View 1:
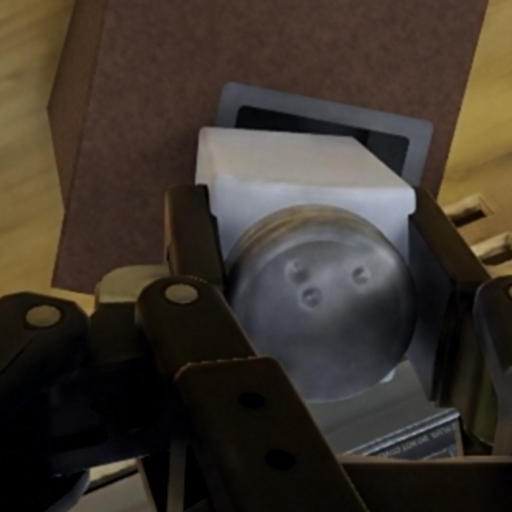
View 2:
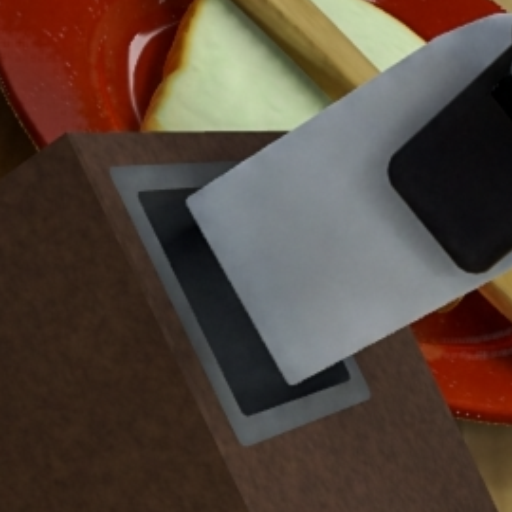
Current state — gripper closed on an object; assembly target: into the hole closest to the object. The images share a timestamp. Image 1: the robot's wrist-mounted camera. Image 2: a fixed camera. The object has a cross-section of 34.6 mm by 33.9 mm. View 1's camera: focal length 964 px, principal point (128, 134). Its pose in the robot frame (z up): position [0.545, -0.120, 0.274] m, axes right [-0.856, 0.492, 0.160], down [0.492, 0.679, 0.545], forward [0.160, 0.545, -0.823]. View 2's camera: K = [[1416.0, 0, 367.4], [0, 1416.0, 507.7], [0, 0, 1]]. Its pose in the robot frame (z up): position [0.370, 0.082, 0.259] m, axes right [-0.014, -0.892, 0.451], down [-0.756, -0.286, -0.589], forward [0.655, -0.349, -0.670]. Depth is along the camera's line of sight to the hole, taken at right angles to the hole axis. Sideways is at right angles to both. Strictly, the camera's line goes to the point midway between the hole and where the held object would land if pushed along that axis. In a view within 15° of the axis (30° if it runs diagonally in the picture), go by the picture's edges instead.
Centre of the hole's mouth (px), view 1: (305, 205)
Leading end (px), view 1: (270, 208)
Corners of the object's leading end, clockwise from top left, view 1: (199, 125), (355, 136), (338, 288), (187, 277)
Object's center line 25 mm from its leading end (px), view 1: (285, 239)
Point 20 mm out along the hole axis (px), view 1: (321, 229)
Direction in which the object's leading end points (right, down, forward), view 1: [0.03, -0.17, 0.98]
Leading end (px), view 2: (279, 274)
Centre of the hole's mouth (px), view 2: (251, 292)
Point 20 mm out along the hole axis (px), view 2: (344, 238)
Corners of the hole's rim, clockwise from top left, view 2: (134, 191), (257, 182), (352, 379), (244, 418)
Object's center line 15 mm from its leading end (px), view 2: (347, 234)
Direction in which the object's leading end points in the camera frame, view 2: [-0.79, 0.37, 0.48]
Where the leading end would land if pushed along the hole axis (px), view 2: (270, 279)
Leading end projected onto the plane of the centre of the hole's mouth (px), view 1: (269, 205)
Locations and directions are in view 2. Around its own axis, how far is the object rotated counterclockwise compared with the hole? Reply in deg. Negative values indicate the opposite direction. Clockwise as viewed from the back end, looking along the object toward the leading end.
7
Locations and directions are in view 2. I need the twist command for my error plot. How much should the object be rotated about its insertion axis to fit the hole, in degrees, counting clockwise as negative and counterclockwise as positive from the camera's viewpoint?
-7°
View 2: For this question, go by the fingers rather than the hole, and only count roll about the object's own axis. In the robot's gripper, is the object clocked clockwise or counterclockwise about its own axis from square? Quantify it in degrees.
2 deg clockwise
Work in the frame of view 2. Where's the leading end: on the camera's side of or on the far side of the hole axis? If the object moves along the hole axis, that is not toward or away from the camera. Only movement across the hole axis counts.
Far side
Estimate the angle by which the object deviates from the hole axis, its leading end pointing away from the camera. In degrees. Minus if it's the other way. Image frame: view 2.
-1
